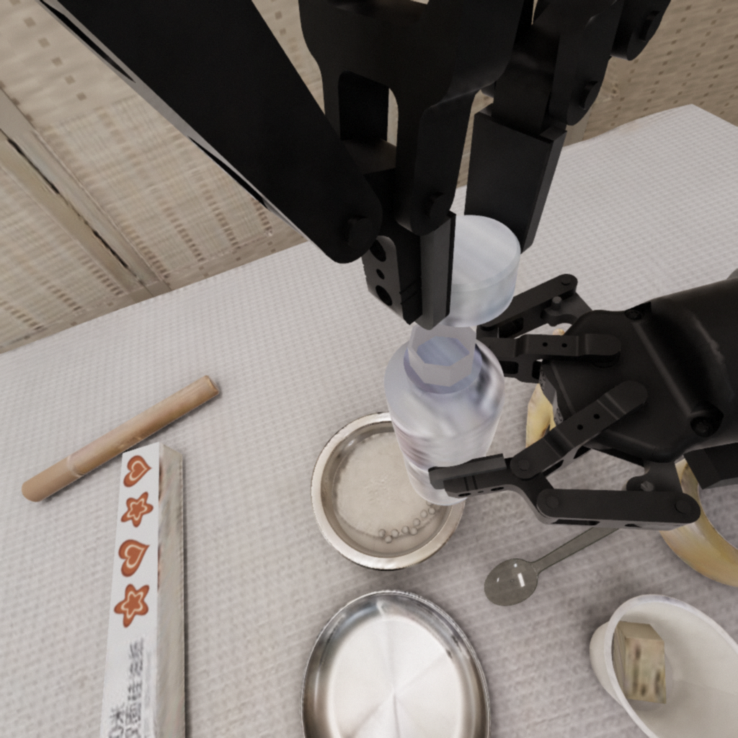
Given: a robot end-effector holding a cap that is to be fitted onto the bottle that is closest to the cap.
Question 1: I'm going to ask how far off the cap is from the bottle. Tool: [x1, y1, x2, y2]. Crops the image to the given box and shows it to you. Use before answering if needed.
[320, 210, 550, 440]
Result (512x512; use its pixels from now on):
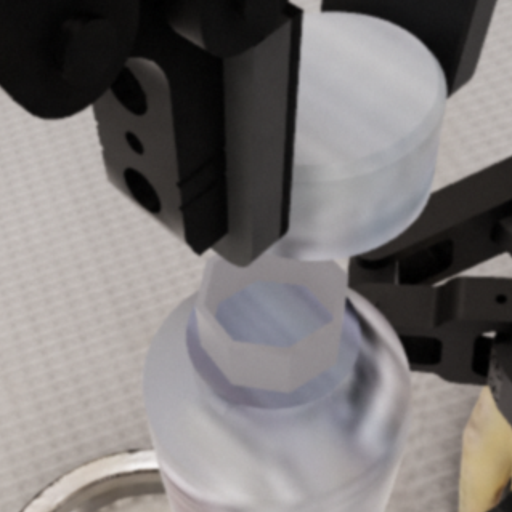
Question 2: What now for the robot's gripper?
Swing the cap's top 2° right and 3° closer to the camera, pivoting on its bottom. Move the cap 6.3 mm left and 2.5 mm closer to the camera. Then slide it straight on.
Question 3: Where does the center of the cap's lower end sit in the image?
(317, 176)
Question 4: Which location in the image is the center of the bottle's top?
(271, 290)
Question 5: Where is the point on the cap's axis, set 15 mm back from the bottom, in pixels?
(317, 93)
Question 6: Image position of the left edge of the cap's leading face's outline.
(208, 180)
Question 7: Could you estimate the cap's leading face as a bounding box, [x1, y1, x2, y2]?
[208, 101, 432, 260]
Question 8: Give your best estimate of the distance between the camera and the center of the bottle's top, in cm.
14.8 cm
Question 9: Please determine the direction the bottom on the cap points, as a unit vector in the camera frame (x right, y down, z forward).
[0.19, 0.55, 0.81]
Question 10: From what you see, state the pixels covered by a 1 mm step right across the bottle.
6.0
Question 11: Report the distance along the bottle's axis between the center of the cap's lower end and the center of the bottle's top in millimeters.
25.6 mm
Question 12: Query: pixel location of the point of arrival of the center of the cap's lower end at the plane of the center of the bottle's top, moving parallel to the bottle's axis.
(310, 279)
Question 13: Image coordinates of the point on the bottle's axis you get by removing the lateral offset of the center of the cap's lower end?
(272, 189)
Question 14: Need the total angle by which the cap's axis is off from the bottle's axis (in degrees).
4°
